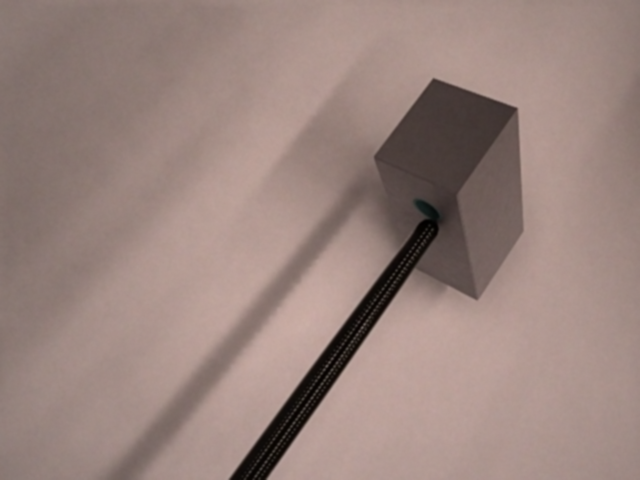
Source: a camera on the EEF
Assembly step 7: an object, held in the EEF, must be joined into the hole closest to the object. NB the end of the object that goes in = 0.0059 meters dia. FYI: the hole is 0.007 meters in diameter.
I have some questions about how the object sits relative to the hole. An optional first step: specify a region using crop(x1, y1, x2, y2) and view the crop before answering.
crop(370, 160, 500, 290)
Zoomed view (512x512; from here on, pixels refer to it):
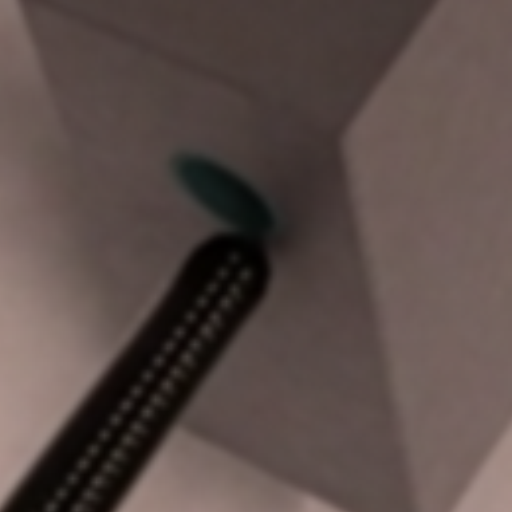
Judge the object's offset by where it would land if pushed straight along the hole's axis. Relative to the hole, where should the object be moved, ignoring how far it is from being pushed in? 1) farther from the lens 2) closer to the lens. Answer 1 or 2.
2
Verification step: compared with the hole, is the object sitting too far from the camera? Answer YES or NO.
YES
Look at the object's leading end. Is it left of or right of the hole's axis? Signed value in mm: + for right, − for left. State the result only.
3
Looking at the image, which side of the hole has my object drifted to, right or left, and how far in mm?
Right, 3 mm
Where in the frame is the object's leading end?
(250, 243)
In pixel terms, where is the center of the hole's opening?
(226, 195)
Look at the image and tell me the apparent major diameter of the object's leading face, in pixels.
74
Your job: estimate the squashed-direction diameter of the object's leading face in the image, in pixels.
33
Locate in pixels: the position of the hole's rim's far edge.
(214, 212)
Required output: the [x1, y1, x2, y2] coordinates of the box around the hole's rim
[179, 159, 273, 231]
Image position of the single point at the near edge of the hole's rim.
(238, 177)
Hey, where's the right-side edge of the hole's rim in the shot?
(272, 227)
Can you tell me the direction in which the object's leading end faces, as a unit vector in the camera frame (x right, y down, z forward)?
[0.58, -0.74, 0.33]
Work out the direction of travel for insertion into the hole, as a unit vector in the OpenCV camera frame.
[0.58, -0.77, 0.26]
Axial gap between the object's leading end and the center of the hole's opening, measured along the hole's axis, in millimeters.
0 mm
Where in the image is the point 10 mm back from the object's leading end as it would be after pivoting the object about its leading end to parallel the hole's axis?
(166, 362)
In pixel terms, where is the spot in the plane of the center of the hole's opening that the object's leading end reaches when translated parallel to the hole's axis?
(251, 242)
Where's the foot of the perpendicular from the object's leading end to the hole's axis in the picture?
(225, 196)
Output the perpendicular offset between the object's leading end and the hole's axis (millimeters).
5
